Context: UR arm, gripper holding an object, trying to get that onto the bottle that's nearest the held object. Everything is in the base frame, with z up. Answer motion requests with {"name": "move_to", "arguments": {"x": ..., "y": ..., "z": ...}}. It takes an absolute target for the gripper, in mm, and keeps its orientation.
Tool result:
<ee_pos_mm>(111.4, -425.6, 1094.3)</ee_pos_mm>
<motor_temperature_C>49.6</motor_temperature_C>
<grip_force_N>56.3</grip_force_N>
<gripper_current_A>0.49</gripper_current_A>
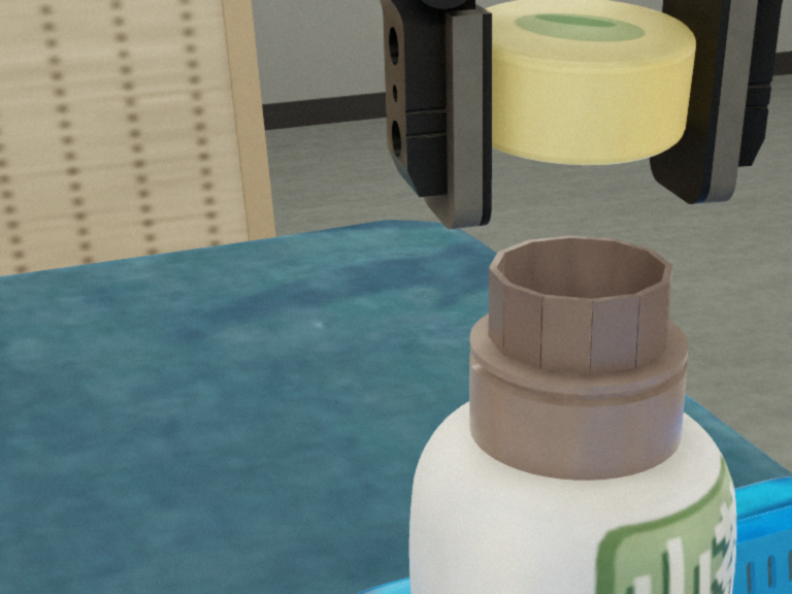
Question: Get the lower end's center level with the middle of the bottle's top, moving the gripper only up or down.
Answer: {"name": "move_to", "arguments": {"x": 111.4, "y": -425.6, "z": 1066.5}}

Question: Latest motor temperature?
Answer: 49.6 C

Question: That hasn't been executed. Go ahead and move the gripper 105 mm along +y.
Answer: {"name": "move_to", "arguments": {"x": 111.4, "y": -320.6, "z": 1094.3}}
